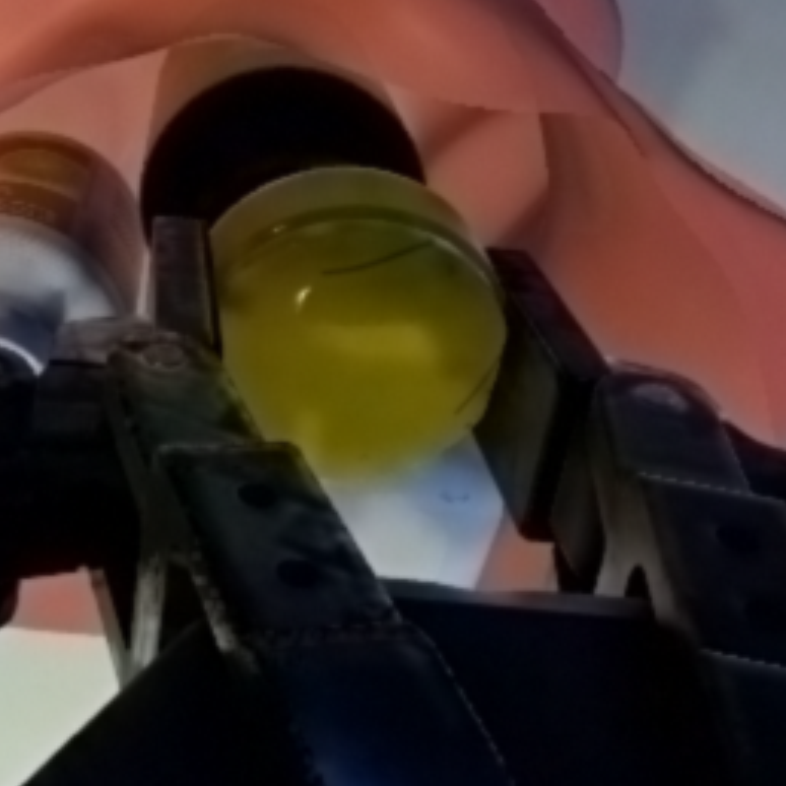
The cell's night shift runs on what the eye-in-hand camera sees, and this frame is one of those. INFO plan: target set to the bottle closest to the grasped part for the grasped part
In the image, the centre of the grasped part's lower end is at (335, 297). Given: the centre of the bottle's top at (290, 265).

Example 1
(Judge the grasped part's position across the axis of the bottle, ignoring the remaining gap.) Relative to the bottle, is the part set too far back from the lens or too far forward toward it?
Too far forward toward the lens, 3.9 mm.
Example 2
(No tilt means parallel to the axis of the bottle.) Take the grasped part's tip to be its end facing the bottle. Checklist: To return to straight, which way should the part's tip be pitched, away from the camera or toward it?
The tip should be pitched 11° away from the camera.
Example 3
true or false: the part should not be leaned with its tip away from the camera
false
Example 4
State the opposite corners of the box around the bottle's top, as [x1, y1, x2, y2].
[188, 168, 394, 357]
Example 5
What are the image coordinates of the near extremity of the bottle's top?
(271, 168)
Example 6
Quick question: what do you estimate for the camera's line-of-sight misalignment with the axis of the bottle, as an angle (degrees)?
23 deg
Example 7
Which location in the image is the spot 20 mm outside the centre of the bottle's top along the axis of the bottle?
(299, 321)
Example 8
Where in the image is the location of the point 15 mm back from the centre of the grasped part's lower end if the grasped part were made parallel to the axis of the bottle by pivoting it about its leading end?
(347, 347)
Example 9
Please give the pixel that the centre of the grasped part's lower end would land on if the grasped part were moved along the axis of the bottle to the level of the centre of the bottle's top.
(321, 235)
